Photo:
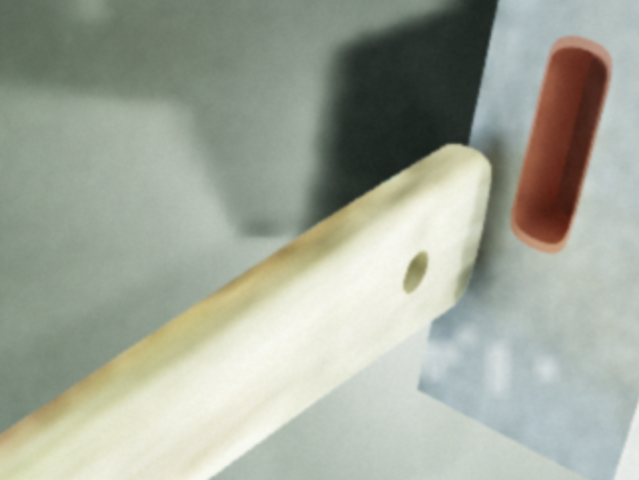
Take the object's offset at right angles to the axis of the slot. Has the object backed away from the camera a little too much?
Yes
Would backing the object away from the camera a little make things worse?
Yes
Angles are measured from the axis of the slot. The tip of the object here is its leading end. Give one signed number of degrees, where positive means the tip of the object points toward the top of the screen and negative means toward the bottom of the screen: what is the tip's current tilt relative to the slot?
8.2
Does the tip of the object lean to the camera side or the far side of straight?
It leans to the far side, by 6.0°.
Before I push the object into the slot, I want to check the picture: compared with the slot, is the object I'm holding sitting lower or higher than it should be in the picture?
lower
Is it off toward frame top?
No
